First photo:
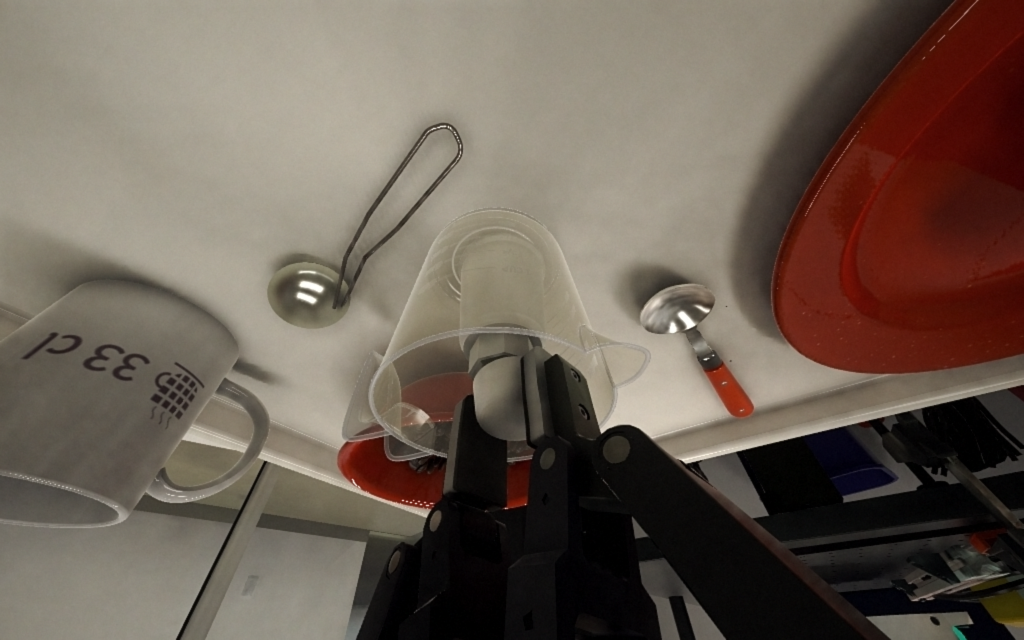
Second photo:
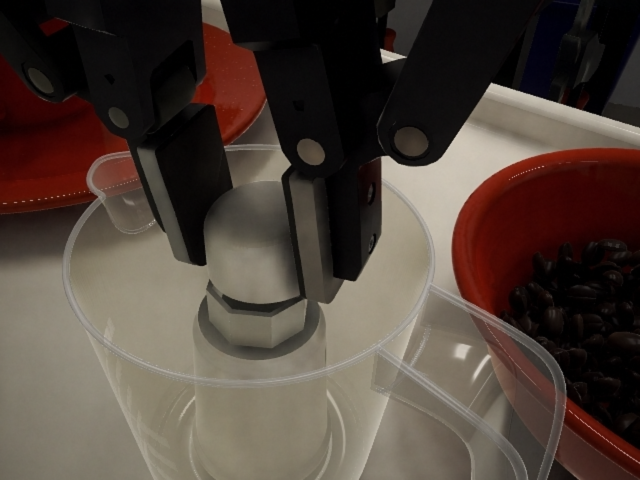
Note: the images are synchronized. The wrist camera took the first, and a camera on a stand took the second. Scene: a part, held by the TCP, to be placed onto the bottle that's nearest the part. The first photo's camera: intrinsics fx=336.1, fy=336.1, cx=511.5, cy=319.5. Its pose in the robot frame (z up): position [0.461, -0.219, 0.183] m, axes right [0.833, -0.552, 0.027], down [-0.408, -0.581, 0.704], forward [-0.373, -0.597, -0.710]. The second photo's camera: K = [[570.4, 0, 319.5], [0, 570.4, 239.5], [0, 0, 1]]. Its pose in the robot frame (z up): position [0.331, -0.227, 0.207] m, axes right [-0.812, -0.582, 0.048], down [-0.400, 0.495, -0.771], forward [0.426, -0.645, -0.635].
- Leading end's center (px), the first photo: (514, 386)
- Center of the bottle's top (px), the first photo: (503, 374)
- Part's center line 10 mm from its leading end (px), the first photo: (516, 407)
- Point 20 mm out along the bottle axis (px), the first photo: (503, 422)
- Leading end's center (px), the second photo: (269, 257)
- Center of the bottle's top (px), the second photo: (258, 279)
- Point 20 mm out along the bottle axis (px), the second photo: (256, 216)
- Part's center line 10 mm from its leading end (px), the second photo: (264, 227)
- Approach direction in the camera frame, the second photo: [-0.05, 0.77, 0.63]
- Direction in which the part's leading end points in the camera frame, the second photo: [0.07, 0.75, 0.66]
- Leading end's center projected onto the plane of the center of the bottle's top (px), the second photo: (269, 265)
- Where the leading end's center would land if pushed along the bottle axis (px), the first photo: (514, 380)
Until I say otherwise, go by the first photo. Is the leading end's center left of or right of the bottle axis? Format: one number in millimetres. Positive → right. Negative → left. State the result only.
4
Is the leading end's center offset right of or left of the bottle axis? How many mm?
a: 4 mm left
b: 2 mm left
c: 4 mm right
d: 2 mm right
c
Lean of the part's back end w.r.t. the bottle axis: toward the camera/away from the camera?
Toward
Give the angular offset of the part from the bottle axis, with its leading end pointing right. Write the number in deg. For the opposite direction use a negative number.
-0.7
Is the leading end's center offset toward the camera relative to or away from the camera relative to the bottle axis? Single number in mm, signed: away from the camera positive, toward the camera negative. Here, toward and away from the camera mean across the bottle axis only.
4
